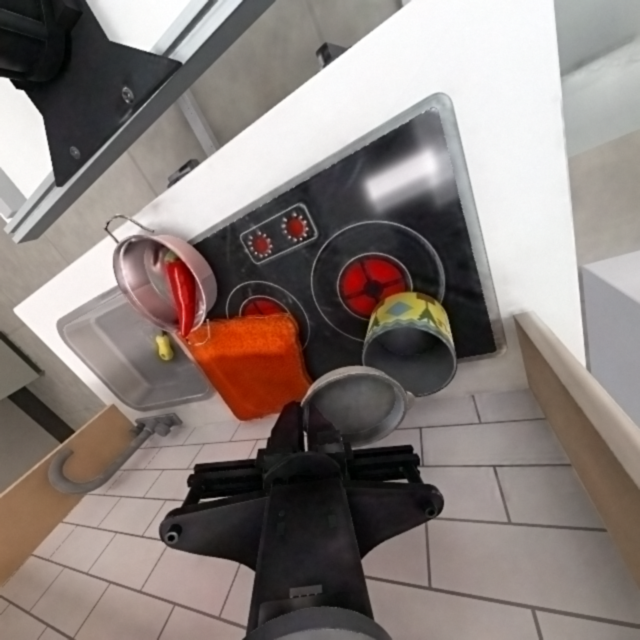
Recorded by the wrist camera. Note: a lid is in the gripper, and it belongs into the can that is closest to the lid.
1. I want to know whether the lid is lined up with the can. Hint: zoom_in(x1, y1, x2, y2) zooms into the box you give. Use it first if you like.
zoom_in(240, 280, 490, 530)
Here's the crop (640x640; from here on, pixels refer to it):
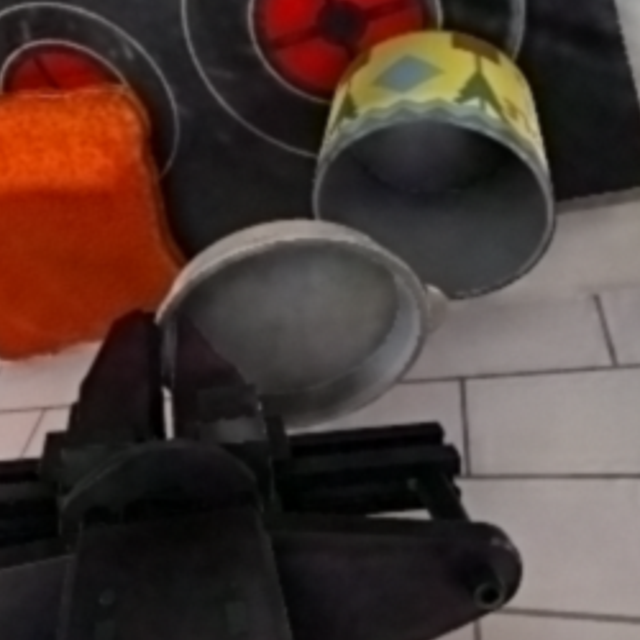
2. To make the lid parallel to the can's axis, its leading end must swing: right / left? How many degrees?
Right, 21 degrees
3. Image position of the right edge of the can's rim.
[544, 234]
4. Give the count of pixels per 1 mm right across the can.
3.9
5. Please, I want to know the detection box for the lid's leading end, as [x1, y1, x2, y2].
[165, 219, 402, 389]
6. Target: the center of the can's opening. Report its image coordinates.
[426, 215]
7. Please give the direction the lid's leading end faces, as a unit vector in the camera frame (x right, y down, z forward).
[-0.08, -0.51, 0.86]
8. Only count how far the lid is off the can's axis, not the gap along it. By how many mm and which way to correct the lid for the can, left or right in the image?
31.7 mm right
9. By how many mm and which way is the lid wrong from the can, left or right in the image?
31.7 mm left
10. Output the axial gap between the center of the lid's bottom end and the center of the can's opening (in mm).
37.4 mm
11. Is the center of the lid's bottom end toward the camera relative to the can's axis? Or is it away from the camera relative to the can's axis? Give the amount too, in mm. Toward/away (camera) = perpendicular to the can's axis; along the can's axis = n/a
Away, 6.8 mm
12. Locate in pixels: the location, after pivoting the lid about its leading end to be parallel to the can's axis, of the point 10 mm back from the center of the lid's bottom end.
[276, 344]
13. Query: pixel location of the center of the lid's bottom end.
[284, 311]
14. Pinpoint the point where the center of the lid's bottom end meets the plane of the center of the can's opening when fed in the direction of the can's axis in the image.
[308, 214]
